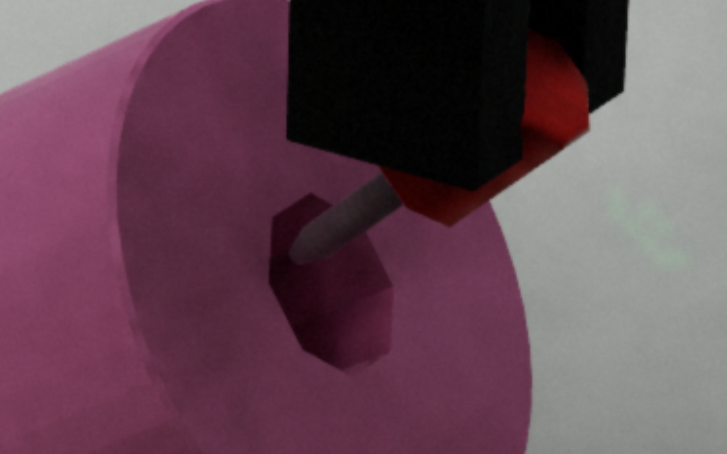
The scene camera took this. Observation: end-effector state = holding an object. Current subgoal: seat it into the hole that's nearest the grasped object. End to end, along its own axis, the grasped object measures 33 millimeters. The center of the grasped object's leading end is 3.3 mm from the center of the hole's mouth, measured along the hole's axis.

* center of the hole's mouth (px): [331, 284]
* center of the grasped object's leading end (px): [293, 257]
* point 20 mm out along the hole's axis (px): [502, 214]
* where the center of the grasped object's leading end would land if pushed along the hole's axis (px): [265, 269]
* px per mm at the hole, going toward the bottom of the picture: 11.4
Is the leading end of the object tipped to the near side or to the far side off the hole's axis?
far side
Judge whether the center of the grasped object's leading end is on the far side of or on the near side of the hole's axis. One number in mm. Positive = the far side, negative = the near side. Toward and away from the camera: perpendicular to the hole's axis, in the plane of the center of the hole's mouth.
-7.9
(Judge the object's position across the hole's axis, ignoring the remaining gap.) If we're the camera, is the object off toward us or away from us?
toward us
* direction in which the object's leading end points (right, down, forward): [-0.64, 0.43, 0.64]
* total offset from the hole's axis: 8.6 mm
